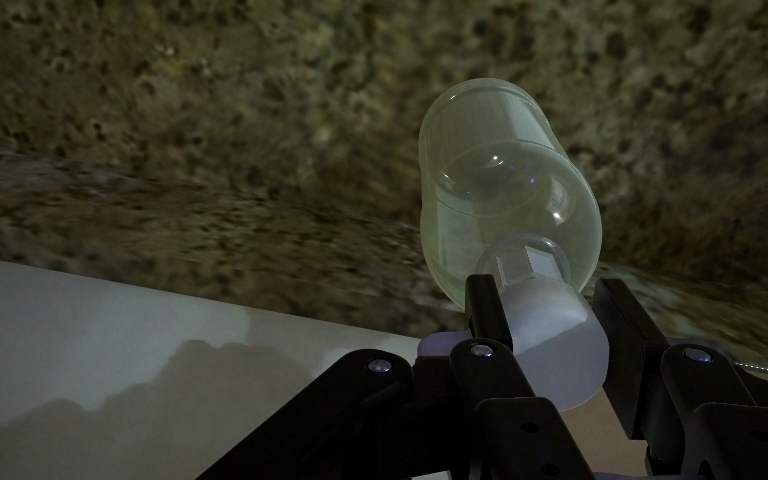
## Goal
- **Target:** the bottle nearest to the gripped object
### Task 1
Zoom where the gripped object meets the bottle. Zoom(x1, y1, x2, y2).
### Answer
zoom(380, 240, 600, 460)
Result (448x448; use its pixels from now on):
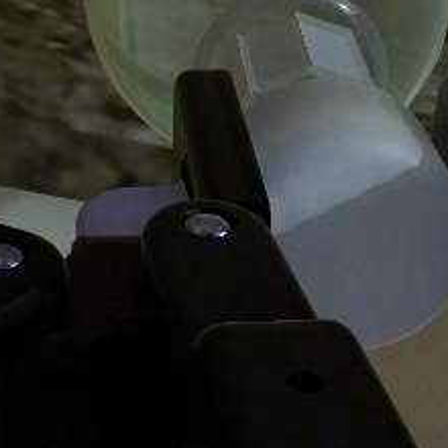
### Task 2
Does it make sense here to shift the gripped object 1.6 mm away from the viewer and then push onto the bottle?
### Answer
No. Swing the gripped object's tail end 2 degrees to the left and 9 degrees away from the viewer, pivoting on its leading end. Then make that move, and push it straight on.
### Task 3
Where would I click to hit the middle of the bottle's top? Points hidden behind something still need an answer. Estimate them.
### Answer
(308, 138)
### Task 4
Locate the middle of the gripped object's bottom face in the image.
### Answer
(323, 181)
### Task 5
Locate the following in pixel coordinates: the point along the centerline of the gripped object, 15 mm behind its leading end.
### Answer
(344, 234)
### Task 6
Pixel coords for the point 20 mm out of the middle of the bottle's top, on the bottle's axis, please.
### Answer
(334, 225)
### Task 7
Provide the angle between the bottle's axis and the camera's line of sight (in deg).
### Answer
33 degrees
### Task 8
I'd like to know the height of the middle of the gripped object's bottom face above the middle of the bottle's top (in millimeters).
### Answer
12.8 mm
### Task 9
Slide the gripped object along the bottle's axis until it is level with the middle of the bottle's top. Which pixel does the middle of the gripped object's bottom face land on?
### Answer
(307, 128)
